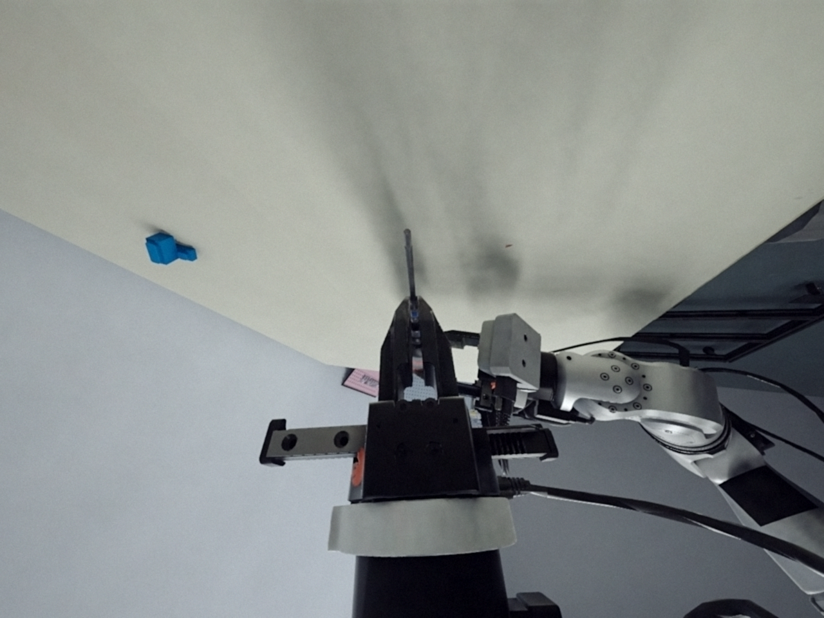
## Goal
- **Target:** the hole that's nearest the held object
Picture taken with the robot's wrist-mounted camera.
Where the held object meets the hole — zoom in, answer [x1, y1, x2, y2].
[380, 260, 480, 360]
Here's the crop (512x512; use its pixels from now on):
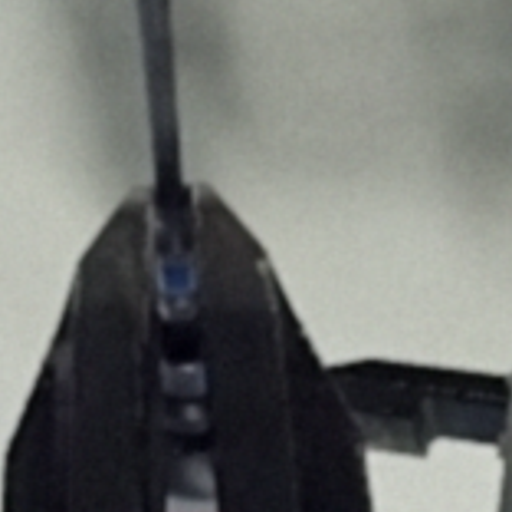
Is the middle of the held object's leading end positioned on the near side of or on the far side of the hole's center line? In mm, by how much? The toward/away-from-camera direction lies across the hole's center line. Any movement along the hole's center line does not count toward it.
far side, 4.3 mm
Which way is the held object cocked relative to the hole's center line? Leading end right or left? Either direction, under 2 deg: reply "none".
none
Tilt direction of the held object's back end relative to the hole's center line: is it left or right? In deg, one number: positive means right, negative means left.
0
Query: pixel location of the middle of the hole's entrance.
(182, 336)
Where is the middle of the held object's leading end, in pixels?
(179, 303)
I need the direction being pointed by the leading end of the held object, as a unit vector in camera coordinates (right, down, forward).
[0.04, 0.39, 0.92]
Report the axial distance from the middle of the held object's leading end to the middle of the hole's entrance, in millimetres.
2.7 mm
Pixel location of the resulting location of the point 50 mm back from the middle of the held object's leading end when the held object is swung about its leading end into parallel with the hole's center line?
(162, 149)
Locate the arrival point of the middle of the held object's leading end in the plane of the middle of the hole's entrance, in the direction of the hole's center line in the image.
(180, 309)
